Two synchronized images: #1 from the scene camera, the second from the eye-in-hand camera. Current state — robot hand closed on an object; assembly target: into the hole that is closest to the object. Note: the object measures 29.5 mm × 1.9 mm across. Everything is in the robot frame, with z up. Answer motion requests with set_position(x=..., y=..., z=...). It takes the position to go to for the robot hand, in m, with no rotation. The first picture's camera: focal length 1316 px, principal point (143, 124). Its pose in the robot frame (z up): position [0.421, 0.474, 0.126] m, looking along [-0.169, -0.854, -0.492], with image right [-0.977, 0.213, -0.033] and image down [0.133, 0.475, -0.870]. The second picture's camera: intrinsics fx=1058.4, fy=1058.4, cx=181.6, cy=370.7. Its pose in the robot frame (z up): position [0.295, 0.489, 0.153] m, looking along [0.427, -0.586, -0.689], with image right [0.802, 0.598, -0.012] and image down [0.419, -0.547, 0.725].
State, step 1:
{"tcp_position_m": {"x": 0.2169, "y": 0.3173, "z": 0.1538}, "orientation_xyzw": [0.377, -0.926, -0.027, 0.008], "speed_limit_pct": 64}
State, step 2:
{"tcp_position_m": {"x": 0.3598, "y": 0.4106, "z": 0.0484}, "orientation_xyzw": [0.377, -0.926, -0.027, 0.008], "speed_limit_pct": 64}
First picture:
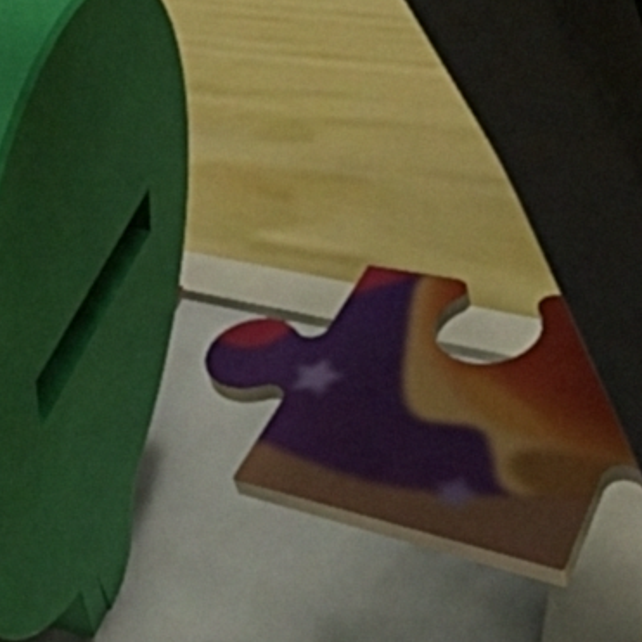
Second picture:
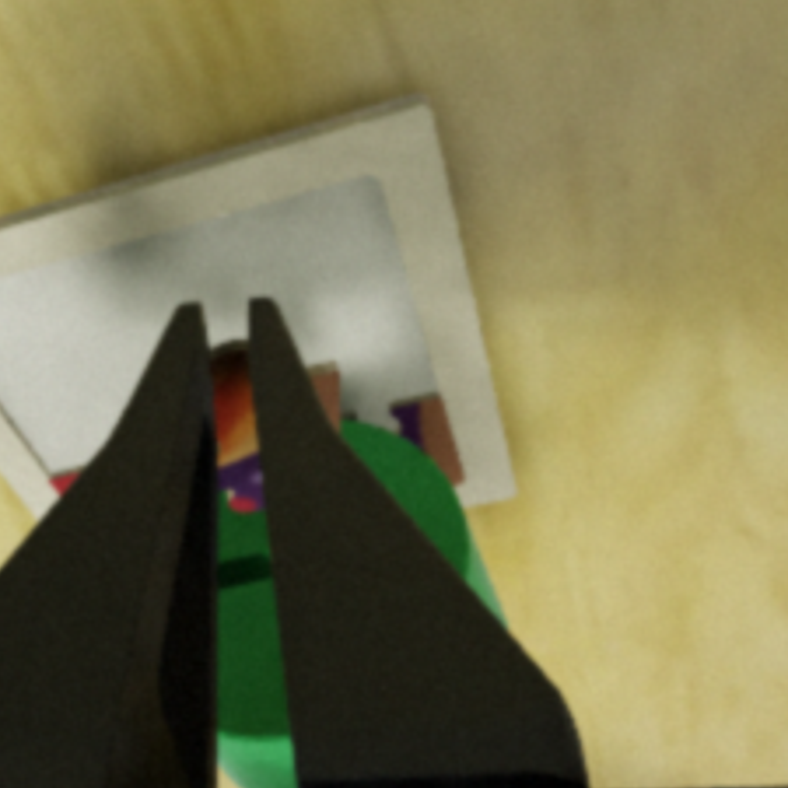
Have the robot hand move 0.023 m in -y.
set_position(x=0.3598, y=0.3876, z=0.0484)
